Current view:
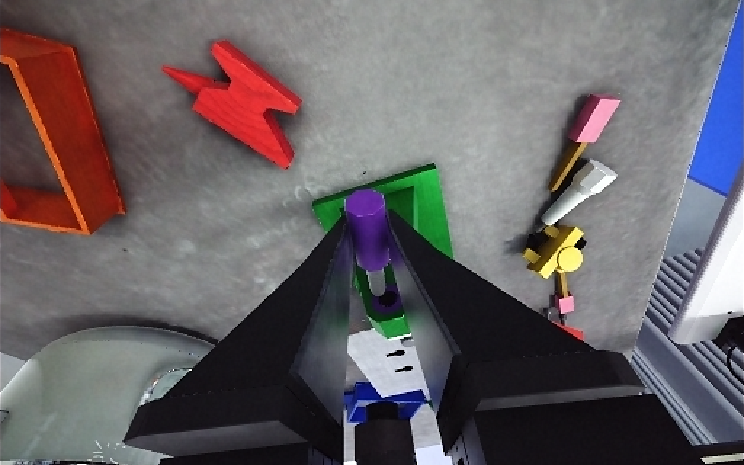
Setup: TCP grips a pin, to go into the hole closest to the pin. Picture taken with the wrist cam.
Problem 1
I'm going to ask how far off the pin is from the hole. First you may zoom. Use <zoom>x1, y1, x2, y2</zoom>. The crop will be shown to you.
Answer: <zoom>300, 200, 450, 350</zoom>
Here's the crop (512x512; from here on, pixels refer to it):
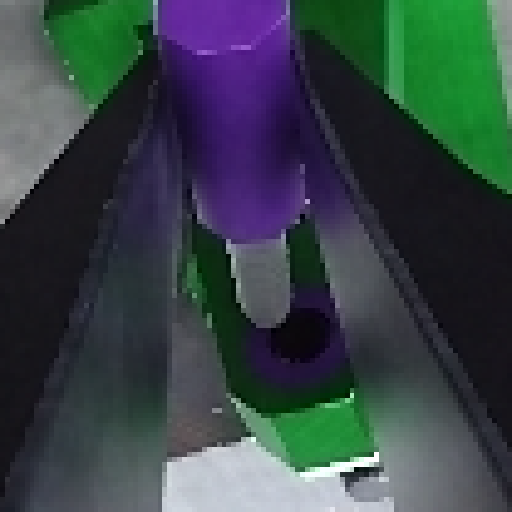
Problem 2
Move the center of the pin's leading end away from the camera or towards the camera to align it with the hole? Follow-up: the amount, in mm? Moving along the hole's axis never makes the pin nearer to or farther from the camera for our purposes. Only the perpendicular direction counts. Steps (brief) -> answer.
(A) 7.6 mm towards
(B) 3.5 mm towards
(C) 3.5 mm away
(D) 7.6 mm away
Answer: Leading end at (268, 311), hole at (300, 335)
Gap along the axis ≈ 4.3 mm
Pushed straight in, it lands at (276, 328)
Its miss has a component of 17.7 px away from the camera
Scale that way ≈ 5.06 px/mm
Offset = 17.7 / 5.06 = 3.5 mm
Final answer: B
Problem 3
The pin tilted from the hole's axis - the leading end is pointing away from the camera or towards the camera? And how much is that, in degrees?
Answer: away, 13 degrees
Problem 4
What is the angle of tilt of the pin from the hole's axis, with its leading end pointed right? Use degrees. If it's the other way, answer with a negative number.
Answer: -9
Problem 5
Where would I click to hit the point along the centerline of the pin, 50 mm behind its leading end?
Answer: (233, 88)
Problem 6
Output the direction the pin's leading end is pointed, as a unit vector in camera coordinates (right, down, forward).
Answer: [0.10, 0.67, 0.74]
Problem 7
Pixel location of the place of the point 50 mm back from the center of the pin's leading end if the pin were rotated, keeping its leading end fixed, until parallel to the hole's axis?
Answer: (143, 61)
